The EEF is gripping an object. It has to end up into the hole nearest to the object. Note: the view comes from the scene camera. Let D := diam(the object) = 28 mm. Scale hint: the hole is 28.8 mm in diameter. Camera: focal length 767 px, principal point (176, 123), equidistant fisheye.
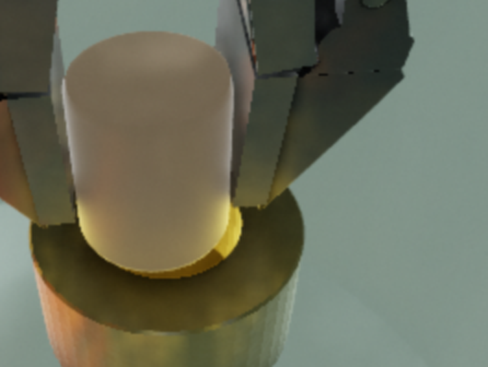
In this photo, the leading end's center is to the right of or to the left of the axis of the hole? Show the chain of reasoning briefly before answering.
Leading end at (154, 220), hole at (166, 220)
Gap along the axis ≈ 1.7 mm
Pushed straight in, it lands at (154, 226)
Its miss has a component of 12.1 px to the left
Scale that way ≈ 5.23 px/mm
Offset = 12.1 / 5.23 = 2.3 mm
=> left
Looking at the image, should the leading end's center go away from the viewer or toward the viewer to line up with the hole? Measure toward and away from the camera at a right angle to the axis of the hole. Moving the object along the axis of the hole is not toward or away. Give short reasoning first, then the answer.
Leading end at (154, 220), hole at (166, 220)
Gap along the axis ≈ 1.7 mm
Pushed straight in, it lands at (154, 226)
Its miss has a component of 5.1 px toward the viewer
Scale that way ≈ 3.77 px/mm
Offset = 5.1 / 3.77 = 1.4 mm
=> away
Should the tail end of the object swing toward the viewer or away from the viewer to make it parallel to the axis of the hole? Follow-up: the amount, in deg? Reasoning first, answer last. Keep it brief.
Leading end at (154, 220)
30 mm back along its center line: (148, 91)
If it were straight, that would be at (150, 91)
The difference has a component of 0.5 px away from the viewer
At about 3.62 px/mm, that's 0.5 / 3.62 = 0.1 mm
Its tail end leans asin(0.1 / 30) = 0° that way
=> 0°
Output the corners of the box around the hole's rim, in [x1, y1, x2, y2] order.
[91, 170, 241, 278]
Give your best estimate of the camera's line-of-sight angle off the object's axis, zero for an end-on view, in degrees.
44°
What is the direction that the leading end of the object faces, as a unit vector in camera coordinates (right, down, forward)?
[0.01, 0.78, 0.62]
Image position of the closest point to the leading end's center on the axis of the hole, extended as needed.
(166, 214)
